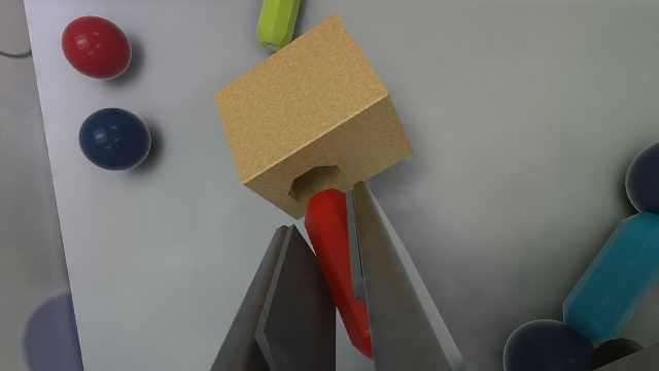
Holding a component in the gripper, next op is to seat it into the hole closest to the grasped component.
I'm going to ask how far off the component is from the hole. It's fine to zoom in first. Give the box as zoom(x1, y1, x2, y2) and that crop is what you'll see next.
zoom(260, 140, 390, 270)
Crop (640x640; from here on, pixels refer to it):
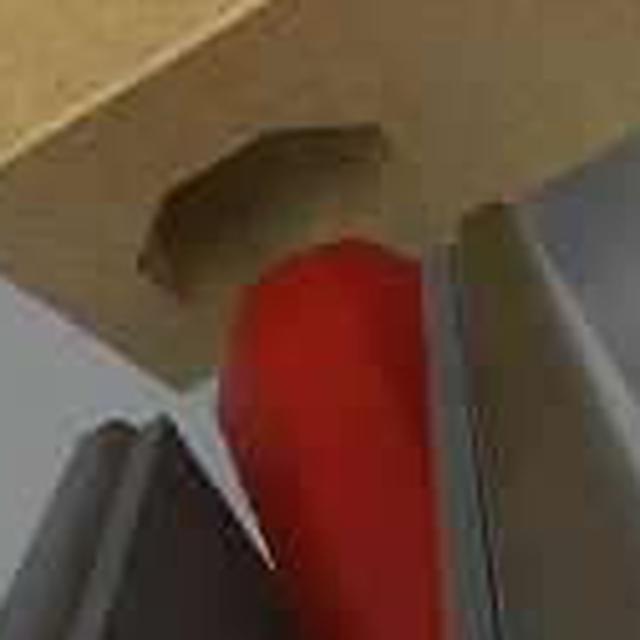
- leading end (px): [311, 285]
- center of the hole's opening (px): [279, 219]
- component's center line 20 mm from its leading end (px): [431, 553]
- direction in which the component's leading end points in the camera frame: [-0.37, -0.80, 0.46]
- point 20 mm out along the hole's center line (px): [393, 479]
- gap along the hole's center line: 0.0033 m
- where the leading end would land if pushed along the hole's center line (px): [294, 246]
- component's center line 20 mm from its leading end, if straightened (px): [427, 548]
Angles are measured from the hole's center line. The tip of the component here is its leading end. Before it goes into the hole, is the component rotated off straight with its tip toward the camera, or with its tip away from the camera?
It's rotated with its tip toward the camera.
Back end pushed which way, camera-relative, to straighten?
Toward the camera.
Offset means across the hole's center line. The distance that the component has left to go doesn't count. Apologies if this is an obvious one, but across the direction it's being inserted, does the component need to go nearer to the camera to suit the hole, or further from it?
nearer
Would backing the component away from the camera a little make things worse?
Yes
